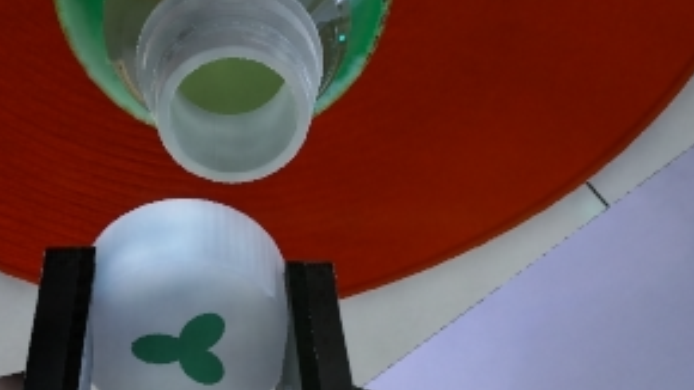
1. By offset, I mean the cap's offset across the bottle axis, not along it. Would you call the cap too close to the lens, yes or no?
No
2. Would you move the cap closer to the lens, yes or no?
Yes
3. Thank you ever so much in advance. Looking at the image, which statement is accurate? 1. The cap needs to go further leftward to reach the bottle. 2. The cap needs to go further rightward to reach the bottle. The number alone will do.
2
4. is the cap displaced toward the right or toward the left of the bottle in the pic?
toward the left
